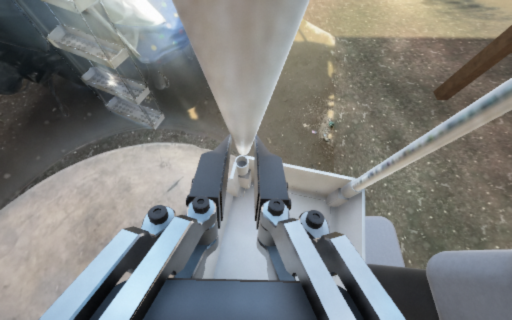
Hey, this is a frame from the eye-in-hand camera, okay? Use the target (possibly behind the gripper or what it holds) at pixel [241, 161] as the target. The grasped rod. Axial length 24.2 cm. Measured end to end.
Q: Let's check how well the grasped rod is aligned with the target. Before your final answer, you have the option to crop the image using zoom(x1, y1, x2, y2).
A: zoom(190, 100, 290, 200)
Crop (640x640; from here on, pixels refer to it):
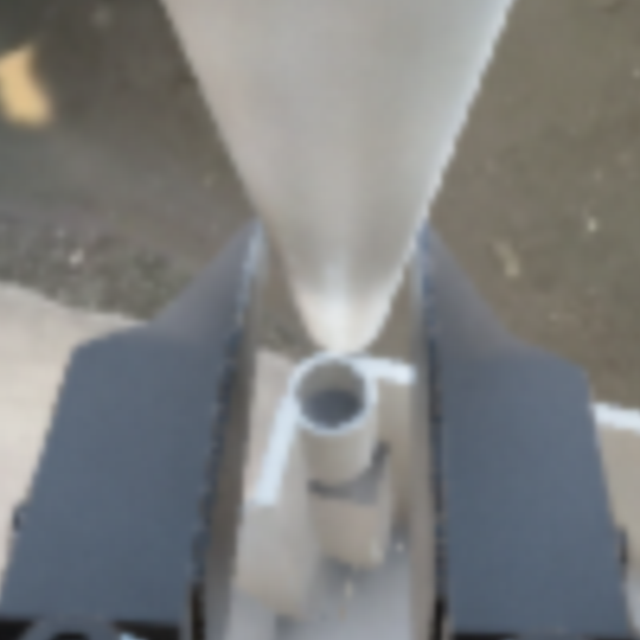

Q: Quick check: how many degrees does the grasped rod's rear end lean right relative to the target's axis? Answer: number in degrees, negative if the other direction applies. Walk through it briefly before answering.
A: Leading end at (343, 314)
50 mm back along its center line: (342, 288)
If it were straight, that would be at (342, 163)
The difference has a component of 1.7 px left
At about 6.89 px/mm, that's 1.7 / 6.89 = 0.2 mm
Its rear end leans asin(0.2 / 50) = 0° that way
So: 0

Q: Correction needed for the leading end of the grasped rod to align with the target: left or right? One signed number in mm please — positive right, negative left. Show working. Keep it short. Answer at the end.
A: Leading end at (343, 314), target at (331, 393)
Gap along the axis ≈ 36.7 mm
Pushed straight in, it lands at (343, 393)
Its miss has a component of 12.2 px right
Scale that way ≈ 4.88 px/mm
Offset = 12.2 / 4.88 = 2.5 mm
So: -2.5

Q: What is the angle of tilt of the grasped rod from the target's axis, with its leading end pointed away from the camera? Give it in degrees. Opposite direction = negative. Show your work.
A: If it were straight, the grasped rod would be seen about 26° from end-on
It's seen about 4° from end-on
Its rear end leans 26 - 4 = 22° toward the camera, so its leading end points away from the camera
So: 22

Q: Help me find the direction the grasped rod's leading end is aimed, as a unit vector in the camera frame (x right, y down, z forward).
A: [-0.06, 0.02, 1.00]

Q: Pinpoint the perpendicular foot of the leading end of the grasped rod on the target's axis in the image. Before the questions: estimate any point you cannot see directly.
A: (329, 314)
